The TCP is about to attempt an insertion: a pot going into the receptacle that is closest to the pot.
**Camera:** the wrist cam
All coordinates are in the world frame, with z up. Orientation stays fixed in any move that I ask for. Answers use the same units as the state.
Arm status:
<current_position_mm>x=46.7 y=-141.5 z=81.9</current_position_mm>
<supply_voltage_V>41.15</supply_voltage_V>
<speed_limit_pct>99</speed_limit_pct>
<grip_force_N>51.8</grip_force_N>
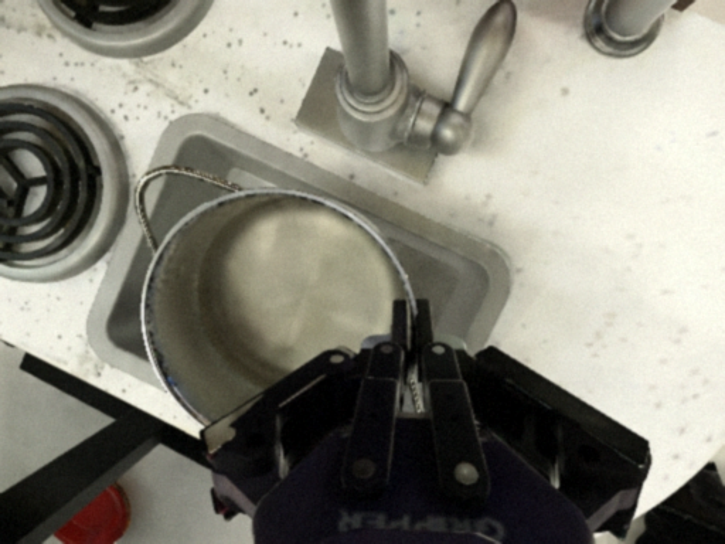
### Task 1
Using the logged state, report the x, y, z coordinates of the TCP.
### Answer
x=46.7 y=-141.5 z=81.9
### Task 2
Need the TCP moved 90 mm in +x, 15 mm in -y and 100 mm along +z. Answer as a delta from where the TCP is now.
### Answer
x=90.0 y=-15.0 z=100.0
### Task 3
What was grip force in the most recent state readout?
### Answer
51.8 N
